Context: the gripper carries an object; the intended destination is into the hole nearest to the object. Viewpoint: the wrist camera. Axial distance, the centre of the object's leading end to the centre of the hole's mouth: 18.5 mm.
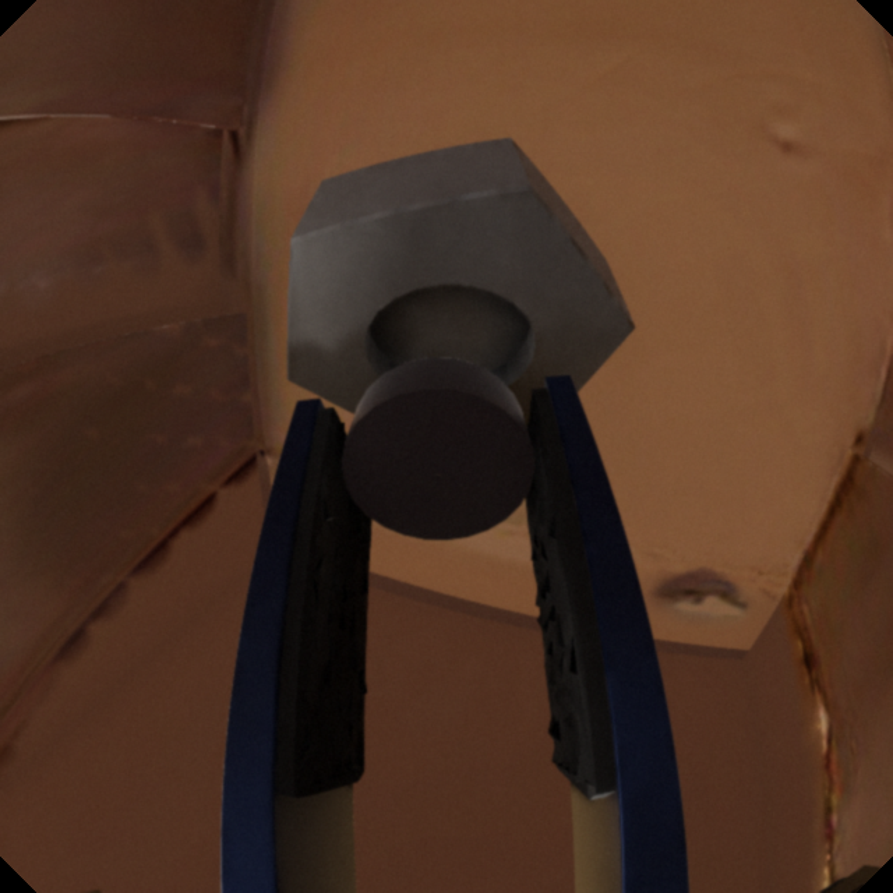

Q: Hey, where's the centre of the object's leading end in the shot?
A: (439, 434)

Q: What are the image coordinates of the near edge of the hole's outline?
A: (451, 284)

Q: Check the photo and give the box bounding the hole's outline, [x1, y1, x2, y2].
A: [364, 284, 535, 401]

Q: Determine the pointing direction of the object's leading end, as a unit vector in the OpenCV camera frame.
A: [0.00, -0.59, 0.81]

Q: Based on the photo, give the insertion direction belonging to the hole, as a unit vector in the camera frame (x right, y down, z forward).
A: [0.00, -0.87, 0.50]

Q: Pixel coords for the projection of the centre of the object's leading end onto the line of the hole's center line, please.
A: (450, 434)

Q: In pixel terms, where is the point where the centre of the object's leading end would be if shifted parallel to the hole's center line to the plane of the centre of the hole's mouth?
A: (439, 351)

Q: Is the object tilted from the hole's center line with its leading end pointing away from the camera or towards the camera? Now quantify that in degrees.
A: 24° away

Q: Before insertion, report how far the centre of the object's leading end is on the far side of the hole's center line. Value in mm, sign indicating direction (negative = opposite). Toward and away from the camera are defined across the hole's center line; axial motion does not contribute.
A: 0

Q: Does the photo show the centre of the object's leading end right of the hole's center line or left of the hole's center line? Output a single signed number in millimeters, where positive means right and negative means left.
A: -2

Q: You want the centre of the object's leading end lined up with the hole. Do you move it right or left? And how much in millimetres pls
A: 2 mm right
